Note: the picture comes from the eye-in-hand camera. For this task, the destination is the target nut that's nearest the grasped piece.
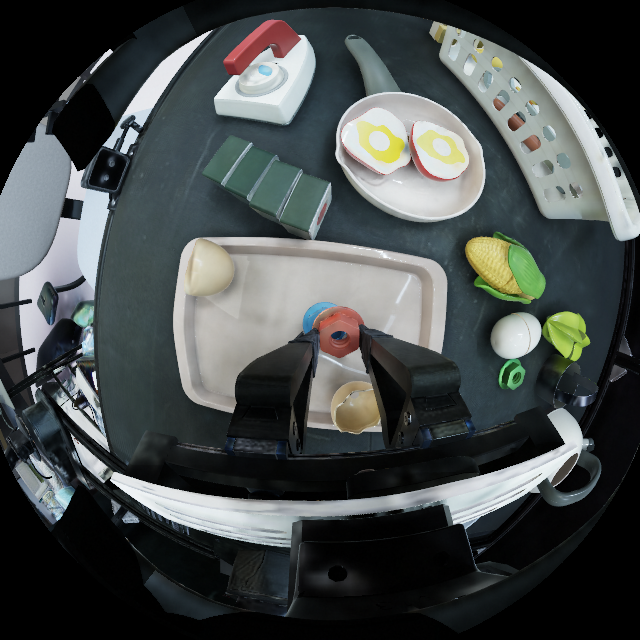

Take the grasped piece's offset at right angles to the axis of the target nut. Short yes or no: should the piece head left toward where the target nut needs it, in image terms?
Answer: Yes

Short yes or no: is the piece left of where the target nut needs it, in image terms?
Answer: No

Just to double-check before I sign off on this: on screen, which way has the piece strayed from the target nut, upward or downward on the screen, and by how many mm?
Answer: Upward, 2 mm

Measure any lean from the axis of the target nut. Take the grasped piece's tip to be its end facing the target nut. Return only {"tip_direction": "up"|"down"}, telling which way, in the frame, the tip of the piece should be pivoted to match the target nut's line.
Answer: {"tip_direction": "down"}
